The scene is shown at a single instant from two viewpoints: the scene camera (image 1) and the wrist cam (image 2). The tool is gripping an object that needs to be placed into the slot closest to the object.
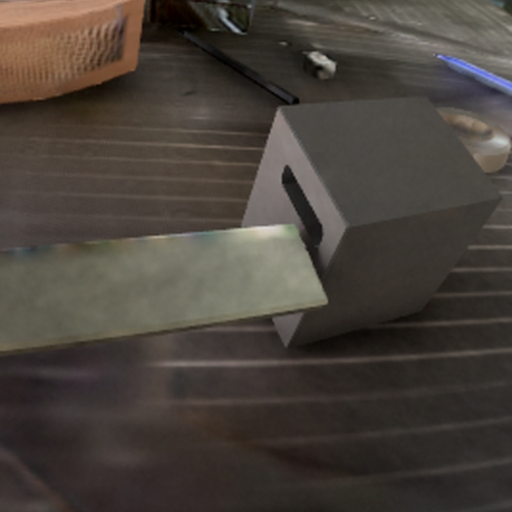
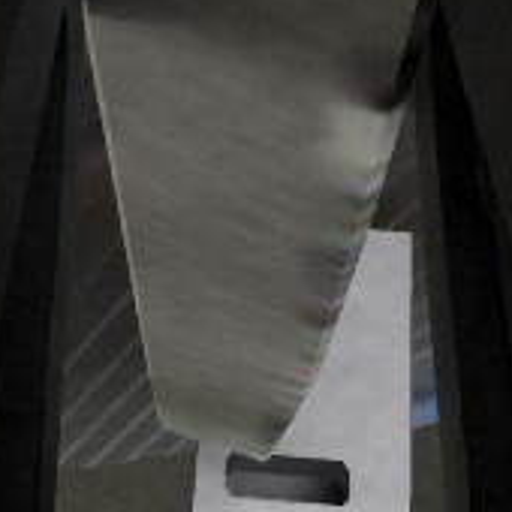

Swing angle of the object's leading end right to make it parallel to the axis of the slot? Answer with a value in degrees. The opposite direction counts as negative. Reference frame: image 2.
1
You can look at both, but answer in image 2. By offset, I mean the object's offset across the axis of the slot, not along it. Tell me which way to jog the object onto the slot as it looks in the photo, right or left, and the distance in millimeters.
Right, 13 millimeters
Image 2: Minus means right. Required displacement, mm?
-13 mm
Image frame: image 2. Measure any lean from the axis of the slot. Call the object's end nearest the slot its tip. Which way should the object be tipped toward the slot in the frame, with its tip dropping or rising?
dropping
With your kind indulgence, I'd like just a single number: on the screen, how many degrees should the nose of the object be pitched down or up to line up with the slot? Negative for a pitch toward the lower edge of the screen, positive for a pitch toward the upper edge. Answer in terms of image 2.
-4°
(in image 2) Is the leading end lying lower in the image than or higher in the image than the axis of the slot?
Higher
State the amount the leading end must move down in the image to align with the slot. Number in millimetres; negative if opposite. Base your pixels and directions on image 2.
7
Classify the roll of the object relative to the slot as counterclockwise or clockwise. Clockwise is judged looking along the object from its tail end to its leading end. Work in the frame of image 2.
Clockwise
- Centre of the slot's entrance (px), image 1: (301, 204)
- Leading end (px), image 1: (311, 265)
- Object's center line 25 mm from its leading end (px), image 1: (209, 281)
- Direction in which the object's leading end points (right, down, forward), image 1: [0.85, -0.09, 0.52]
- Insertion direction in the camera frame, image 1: [0.86, -0.14, 0.49]
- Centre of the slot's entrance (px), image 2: (287, 478)
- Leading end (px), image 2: (215, 429)
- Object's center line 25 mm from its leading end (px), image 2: (216, 413)
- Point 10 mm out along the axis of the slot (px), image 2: (288, 469)
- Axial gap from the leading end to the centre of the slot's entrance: 1 mm
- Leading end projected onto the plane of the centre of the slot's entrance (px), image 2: (215, 431)
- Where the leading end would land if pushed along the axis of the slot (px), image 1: (317, 264)
